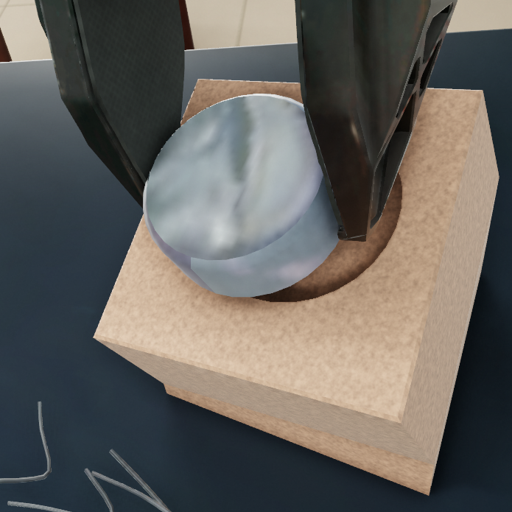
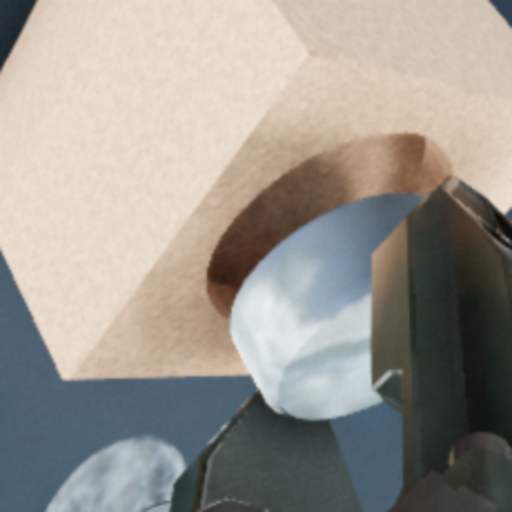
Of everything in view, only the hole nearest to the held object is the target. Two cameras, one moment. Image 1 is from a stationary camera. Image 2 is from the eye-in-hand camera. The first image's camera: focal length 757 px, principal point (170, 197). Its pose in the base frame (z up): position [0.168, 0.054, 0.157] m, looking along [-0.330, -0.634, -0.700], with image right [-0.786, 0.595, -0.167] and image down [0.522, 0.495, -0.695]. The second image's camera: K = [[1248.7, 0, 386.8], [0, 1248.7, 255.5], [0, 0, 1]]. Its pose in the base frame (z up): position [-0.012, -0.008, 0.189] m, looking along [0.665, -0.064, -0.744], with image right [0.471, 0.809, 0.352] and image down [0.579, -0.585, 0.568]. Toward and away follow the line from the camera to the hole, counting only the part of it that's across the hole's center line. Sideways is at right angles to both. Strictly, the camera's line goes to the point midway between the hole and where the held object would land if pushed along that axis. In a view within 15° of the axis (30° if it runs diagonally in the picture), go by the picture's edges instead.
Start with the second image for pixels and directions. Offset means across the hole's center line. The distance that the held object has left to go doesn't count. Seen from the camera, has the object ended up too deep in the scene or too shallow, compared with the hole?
Too deep

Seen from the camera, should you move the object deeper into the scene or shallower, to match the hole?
Shallower

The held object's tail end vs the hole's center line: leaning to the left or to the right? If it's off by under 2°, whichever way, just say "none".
none

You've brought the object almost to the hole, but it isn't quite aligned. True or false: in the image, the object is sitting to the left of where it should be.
True

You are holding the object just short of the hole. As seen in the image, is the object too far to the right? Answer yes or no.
No

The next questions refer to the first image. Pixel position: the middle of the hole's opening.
(294, 203)

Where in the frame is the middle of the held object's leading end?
(257, 209)

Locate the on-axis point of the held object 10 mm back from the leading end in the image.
(238, 183)

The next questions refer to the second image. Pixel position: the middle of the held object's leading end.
(341, 277)

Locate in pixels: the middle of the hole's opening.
(333, 234)

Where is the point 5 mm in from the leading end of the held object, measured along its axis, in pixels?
(357, 302)

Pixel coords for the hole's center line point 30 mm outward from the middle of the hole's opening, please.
(440, 398)

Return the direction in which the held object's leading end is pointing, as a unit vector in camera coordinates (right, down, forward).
[-0.48, -0.74, 0.48]

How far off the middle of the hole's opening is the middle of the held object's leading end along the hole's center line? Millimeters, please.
3.3 mm

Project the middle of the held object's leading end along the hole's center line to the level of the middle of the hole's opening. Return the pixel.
(331, 261)

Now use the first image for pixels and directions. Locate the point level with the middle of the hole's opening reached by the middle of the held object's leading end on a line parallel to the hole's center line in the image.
(262, 217)
